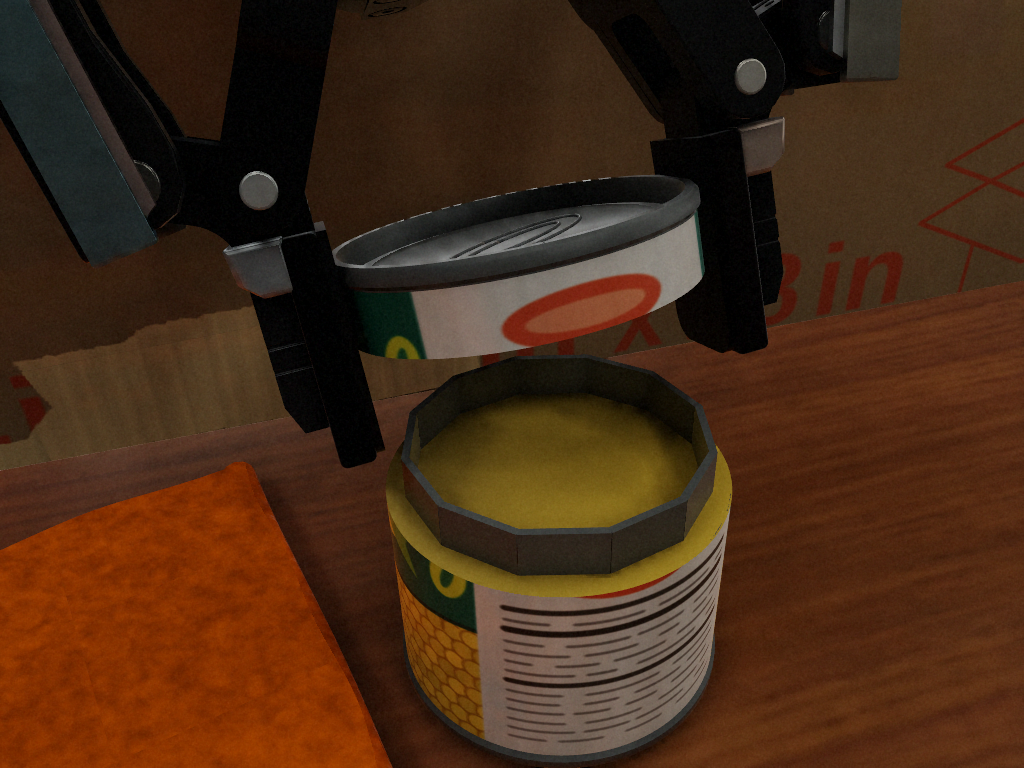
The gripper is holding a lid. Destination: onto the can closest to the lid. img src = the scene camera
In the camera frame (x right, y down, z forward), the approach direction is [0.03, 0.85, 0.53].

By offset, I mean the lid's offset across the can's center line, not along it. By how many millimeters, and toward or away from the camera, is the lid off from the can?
11.4 mm away from the camera.
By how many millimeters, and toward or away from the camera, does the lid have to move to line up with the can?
11.4 mm toward the camera.
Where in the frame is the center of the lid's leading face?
[524, 295]
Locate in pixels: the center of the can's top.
[557, 431]
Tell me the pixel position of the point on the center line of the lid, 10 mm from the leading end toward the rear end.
[513, 240]
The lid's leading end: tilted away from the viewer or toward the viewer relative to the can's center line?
toward
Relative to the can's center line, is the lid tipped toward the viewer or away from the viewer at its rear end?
away
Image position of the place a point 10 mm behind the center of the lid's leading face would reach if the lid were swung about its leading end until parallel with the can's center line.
[522, 242]
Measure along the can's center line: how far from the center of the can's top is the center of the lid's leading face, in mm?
21.4 mm
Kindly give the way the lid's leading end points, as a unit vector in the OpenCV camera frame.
[0.19, 0.92, 0.33]
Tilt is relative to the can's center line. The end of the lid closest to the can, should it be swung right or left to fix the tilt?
It should be swung left.
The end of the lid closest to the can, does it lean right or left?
It leans right.
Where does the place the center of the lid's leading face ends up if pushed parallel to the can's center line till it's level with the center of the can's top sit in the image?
[526, 397]
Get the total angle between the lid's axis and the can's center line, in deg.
16 deg
